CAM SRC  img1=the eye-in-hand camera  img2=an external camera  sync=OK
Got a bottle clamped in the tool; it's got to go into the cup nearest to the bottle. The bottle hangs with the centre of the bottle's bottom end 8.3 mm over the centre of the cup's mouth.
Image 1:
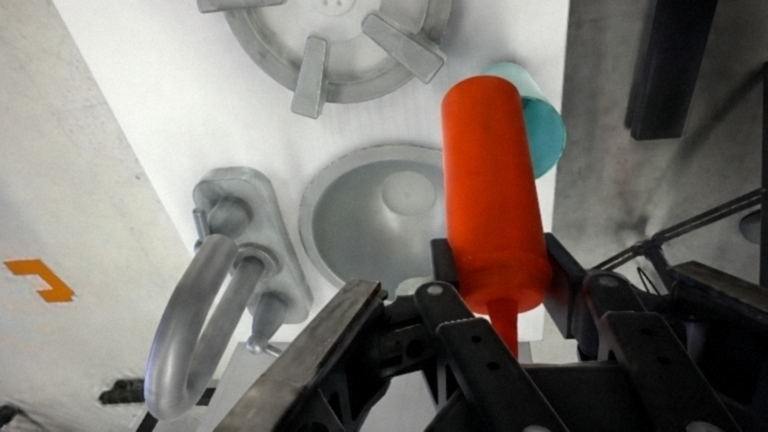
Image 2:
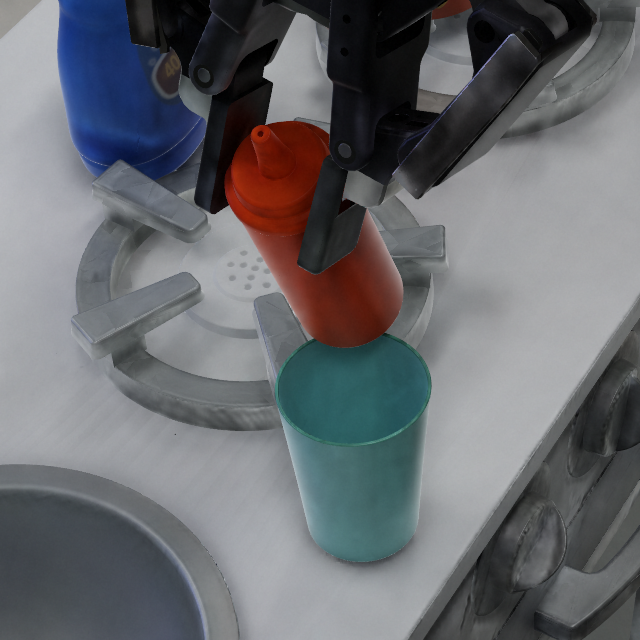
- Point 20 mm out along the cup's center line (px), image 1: (518, 164)
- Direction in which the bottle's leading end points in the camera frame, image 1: [0.04, -0.85, 0.53]
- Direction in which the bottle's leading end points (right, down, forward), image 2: [0.23, 0.39, 0.89]
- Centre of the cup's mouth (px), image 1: (513, 144)
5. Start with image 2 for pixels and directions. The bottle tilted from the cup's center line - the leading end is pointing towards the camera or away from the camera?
Away
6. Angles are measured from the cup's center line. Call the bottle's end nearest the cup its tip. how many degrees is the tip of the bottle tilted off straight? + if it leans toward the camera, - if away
-18.7°
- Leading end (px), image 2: (350, 298)
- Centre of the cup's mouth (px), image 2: (353, 385)
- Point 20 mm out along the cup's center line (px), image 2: (349, 342)
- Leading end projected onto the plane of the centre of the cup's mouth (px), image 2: (351, 316)
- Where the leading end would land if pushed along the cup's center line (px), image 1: (478, 98)
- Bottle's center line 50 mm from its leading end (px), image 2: (313, 230)
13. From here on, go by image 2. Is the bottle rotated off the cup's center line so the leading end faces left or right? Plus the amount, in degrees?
Right, 10.8 degrees
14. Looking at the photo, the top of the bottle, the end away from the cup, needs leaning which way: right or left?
right
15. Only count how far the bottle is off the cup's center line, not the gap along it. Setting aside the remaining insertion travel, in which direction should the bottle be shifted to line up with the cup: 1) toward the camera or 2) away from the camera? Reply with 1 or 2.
1
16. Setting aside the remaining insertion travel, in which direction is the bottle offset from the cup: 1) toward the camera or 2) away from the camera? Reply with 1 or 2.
2
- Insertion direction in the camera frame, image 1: [0.12, -0.59, 0.80]
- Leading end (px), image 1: (479, 105)
